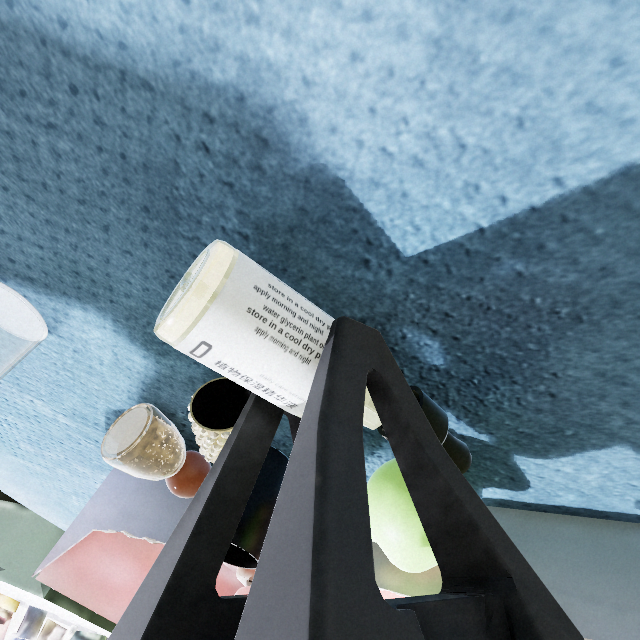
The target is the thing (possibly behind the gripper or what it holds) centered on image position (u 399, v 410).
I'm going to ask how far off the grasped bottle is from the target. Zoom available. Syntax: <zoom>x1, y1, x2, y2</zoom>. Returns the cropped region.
<zoom>240, 280, 460, 500</zoom>
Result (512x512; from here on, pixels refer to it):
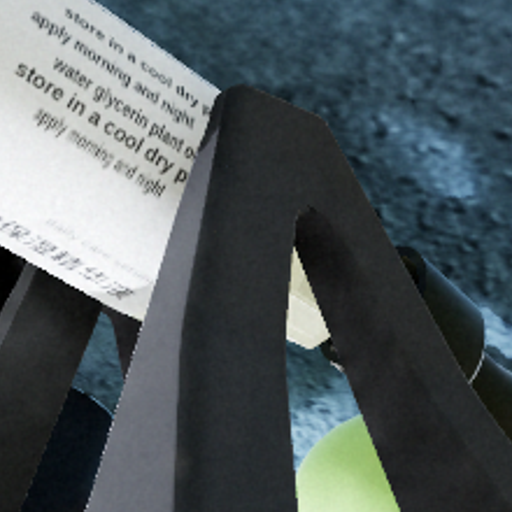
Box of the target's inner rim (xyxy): [324, 254, 418, 355]

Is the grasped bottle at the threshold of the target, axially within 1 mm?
No
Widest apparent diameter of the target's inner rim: 119 px
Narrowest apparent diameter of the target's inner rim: 68 px
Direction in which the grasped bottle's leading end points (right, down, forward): [0.75, 0.53, 0.39]
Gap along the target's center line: 6.3 mm
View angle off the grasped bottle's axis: 54°
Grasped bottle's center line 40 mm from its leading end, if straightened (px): [85, 97]
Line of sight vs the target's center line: 57°
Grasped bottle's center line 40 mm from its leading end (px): [68, 135]
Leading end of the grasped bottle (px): [321, 297]

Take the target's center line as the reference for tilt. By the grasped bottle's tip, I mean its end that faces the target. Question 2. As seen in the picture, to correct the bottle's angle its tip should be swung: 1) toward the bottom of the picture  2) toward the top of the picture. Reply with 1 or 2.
1

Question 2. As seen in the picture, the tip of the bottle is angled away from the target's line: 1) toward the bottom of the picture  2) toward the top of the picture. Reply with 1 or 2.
2
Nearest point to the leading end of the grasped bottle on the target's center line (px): [337, 275]
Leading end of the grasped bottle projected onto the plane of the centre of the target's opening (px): [354, 324]
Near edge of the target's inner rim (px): [398, 326]

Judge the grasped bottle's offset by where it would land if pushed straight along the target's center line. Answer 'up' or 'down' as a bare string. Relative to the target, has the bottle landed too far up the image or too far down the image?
down

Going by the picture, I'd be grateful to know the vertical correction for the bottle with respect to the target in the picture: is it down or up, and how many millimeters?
Up, 3.4 mm

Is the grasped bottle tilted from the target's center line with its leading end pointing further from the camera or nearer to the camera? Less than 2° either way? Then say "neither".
Further
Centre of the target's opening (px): [370, 303]
